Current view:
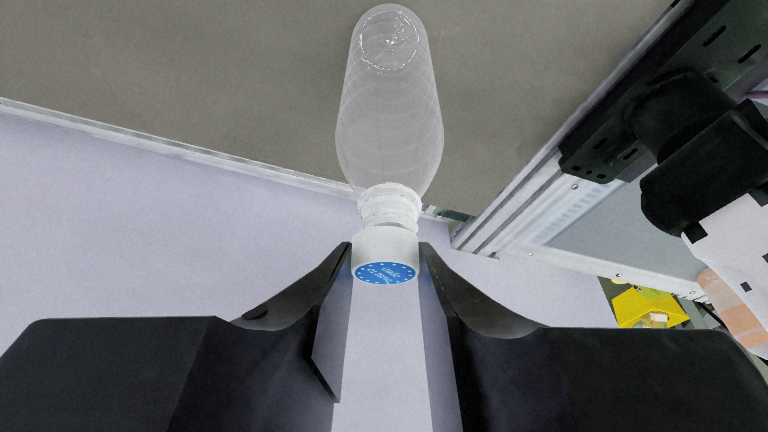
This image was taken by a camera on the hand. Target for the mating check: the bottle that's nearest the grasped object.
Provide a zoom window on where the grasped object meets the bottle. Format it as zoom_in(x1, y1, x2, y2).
zoom_in(330, 190, 440, 300)
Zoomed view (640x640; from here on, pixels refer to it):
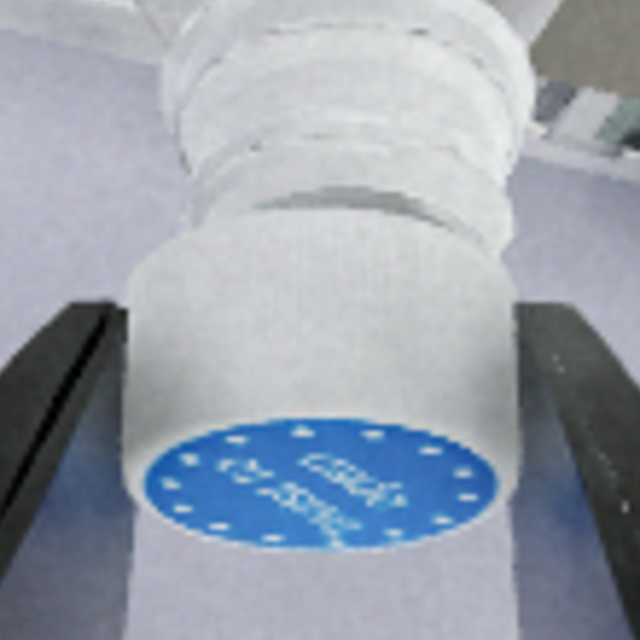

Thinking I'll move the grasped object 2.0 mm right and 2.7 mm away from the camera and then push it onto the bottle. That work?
Not yet. Swing the grasped object's rear end 8° toward the camera, pivoting on its leading end. Then make that move, and guide it straight on.
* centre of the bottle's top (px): [346, 285]
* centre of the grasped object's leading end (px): [321, 302]
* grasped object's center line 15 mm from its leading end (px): [320, 483]
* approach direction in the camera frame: [0.01, -0.77, 0.63]
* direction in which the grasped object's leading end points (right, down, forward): [0.01, -0.85, 0.52]
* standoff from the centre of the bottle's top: 3.6 mm
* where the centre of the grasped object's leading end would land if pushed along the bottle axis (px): [321, 265]
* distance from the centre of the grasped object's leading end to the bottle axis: 3.4 mm
